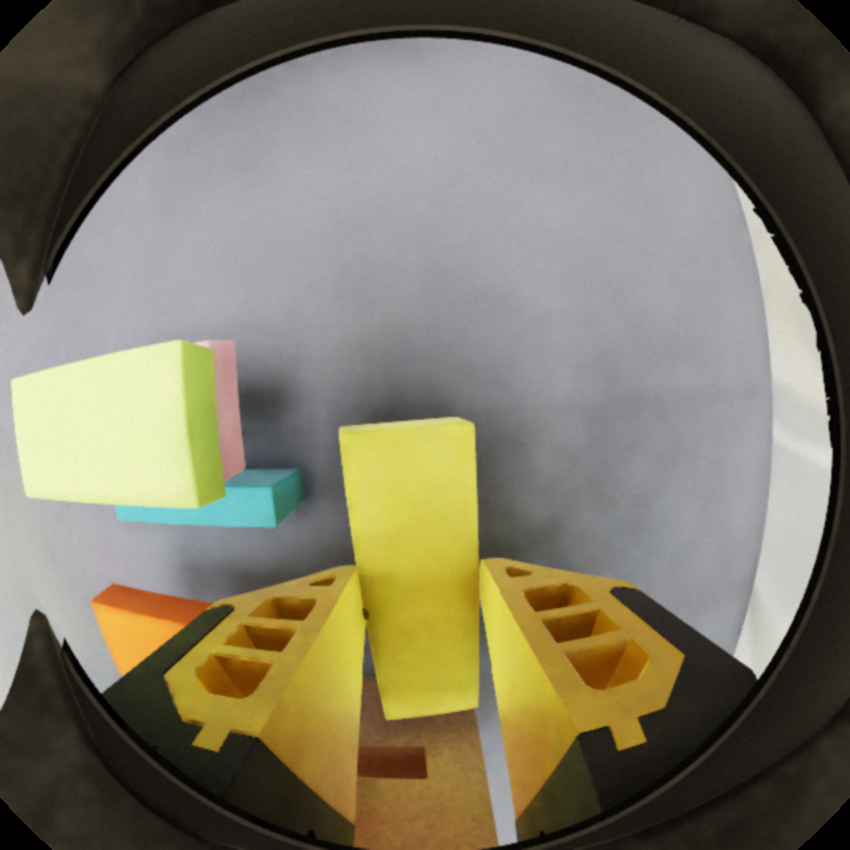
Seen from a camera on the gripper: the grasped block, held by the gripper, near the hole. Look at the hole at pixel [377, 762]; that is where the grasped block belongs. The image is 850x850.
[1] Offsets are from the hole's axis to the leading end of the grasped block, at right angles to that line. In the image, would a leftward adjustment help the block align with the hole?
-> Yes
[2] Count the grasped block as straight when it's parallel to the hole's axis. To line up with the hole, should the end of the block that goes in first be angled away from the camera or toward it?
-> toward
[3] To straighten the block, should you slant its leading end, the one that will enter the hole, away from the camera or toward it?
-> toward
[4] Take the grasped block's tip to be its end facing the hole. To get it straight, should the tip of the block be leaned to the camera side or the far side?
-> Lean it 3° to the camera side.
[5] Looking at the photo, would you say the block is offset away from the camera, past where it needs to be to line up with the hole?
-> Yes
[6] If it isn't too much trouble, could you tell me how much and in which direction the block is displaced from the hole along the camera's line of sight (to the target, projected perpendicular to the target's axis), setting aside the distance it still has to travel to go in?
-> 11 mm away from the camera
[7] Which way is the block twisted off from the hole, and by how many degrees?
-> Counterclockwise, 9°
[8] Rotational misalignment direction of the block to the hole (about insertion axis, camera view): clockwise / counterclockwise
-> counterclockwise
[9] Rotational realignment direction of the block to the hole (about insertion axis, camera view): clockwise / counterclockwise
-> clockwise
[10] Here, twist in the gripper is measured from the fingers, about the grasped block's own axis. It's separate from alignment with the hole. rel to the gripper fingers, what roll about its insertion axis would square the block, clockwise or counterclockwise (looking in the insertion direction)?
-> clockwise
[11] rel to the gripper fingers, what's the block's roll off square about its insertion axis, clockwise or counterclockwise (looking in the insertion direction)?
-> counterclockwise
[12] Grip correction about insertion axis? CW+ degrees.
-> +9°
